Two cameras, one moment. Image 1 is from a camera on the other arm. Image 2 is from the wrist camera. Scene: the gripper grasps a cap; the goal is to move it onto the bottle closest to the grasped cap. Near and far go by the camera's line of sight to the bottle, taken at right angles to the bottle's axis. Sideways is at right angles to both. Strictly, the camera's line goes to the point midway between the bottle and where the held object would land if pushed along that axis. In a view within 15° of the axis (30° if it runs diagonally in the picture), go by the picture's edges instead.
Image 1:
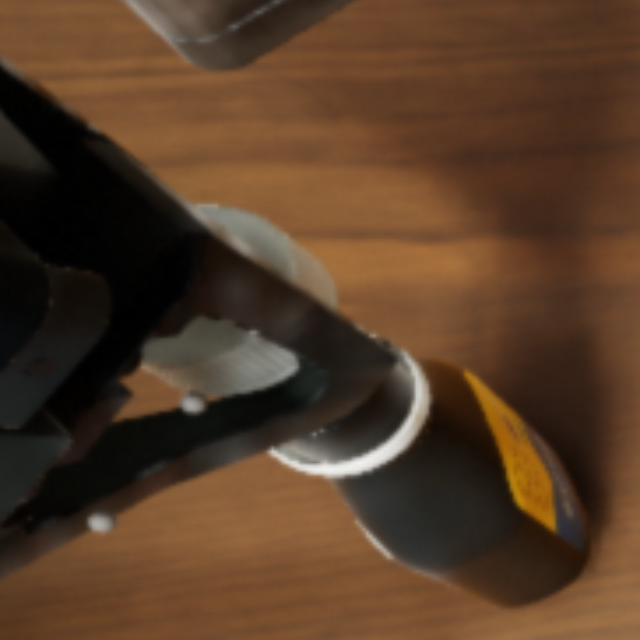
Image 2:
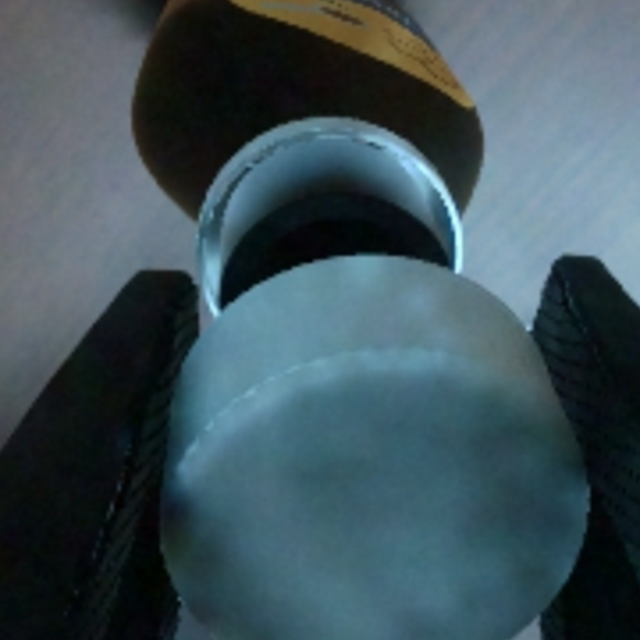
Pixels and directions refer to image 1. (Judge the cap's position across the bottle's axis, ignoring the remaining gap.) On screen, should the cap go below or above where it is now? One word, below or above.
below

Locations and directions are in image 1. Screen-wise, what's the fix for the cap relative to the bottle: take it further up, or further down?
Take it further down on the screen.
